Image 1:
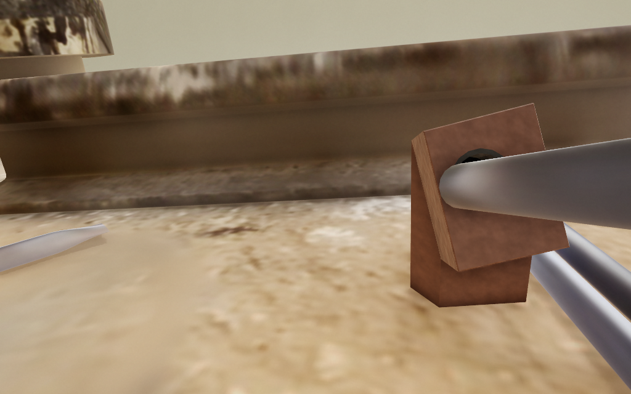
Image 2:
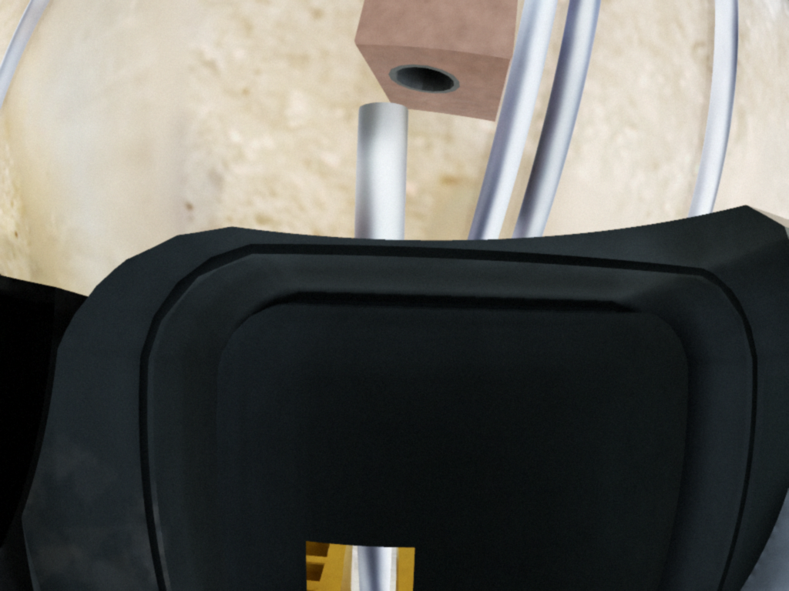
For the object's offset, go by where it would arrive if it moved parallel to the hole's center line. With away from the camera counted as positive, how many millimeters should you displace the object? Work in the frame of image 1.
8 mm
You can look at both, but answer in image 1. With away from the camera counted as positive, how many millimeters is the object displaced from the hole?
-8 mm
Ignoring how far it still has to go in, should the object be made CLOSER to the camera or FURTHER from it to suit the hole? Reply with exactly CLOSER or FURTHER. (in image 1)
FURTHER
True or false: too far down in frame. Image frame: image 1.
True
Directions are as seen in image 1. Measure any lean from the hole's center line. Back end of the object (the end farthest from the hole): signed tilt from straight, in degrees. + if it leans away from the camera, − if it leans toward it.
8°
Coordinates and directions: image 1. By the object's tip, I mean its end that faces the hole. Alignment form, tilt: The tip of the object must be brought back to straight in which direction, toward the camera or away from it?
The tip must be brought back 8° away from the camera.
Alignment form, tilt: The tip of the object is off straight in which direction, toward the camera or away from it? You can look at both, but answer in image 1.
The tip is off straight by 8° toward the camera.
